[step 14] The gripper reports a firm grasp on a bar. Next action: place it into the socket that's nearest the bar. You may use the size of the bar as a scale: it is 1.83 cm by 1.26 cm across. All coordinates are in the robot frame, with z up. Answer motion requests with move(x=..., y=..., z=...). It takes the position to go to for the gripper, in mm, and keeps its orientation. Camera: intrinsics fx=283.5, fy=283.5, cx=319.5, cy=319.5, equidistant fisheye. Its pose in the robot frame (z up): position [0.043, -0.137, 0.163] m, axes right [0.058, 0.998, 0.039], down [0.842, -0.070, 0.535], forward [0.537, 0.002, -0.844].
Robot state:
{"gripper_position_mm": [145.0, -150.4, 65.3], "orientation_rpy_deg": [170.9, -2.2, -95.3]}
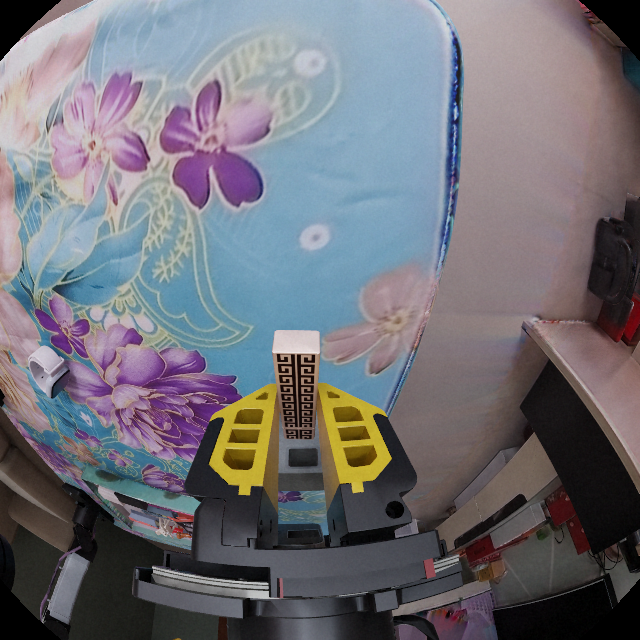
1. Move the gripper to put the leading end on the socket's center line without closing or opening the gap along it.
move(x=145.1, y=-148.9, z=57.9)
